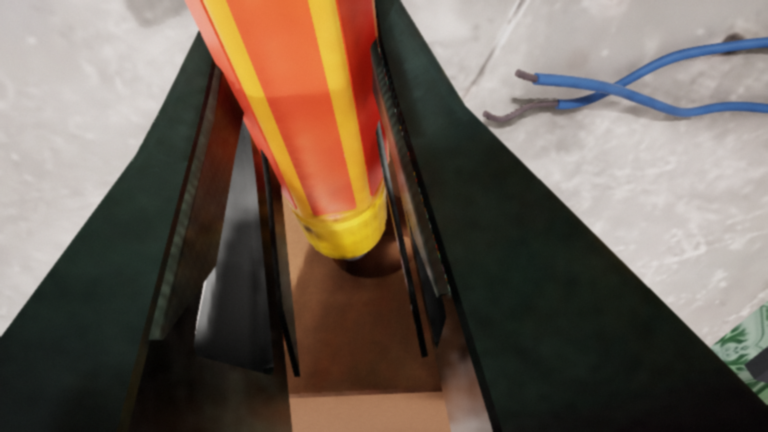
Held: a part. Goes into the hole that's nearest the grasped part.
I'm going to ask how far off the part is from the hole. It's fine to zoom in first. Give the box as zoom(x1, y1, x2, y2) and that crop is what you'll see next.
zoom(110, 0, 500, 390)
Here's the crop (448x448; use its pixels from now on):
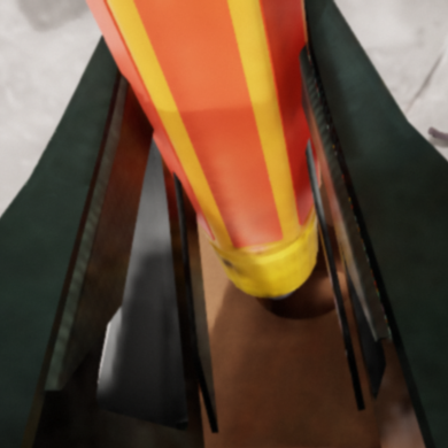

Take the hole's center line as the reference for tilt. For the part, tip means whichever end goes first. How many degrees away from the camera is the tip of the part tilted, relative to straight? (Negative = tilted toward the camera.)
10°

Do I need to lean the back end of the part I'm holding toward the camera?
No.

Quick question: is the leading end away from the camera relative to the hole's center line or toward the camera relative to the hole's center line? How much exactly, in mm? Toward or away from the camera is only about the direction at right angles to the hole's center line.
1.3 mm toward

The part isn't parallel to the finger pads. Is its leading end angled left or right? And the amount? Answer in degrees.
1° left

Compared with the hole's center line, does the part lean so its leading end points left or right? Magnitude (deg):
3° left

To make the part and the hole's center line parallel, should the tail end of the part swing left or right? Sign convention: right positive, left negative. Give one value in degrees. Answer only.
-3

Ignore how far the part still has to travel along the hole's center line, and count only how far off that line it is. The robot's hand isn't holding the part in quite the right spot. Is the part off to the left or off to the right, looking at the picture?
It's off to the left.

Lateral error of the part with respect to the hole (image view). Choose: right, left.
Left
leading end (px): (278, 280)
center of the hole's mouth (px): (305, 268)
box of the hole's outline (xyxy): [250, 222, 360, 319]
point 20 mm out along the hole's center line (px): (288, 217)
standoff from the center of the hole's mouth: 1.2 mm
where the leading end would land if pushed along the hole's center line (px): (279, 282)
